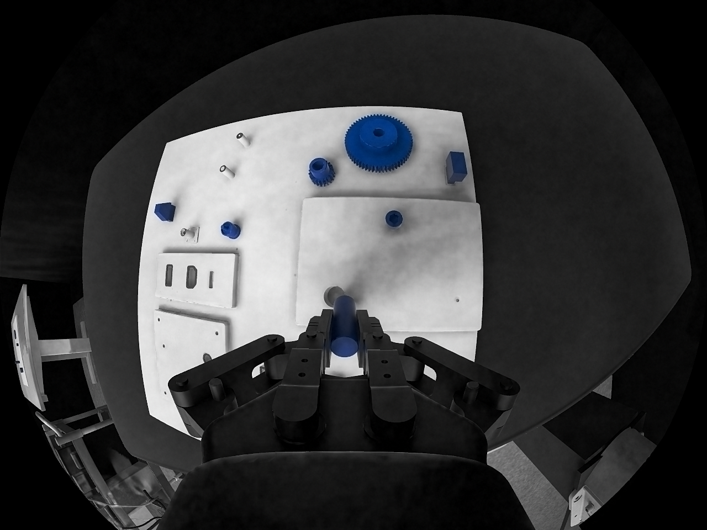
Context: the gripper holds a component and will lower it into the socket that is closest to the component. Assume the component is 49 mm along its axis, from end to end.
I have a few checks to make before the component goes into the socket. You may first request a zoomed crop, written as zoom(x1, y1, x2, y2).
zoom(280, 250, 380, 350)
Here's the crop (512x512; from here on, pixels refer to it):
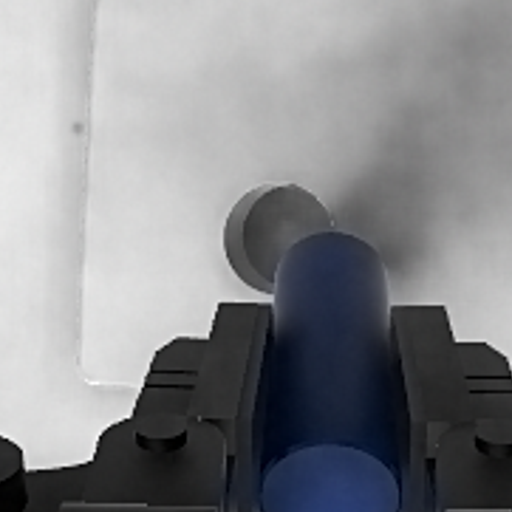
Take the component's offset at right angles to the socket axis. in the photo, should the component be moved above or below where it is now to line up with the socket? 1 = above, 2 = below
1
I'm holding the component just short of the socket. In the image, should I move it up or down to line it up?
up
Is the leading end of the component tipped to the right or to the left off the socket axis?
Left
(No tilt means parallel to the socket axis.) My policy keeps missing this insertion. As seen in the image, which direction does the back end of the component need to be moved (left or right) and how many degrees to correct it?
Left, 7 degrees
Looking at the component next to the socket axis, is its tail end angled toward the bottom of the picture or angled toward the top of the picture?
Down
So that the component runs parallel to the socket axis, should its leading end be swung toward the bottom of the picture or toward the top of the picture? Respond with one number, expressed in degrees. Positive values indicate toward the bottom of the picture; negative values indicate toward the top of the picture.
+26
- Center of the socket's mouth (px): (278, 238)
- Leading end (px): (331, 280)
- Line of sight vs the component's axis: 30 deg
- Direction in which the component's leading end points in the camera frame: [-0.03, -0.35, 0.94]
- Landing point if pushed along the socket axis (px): (338, 277)
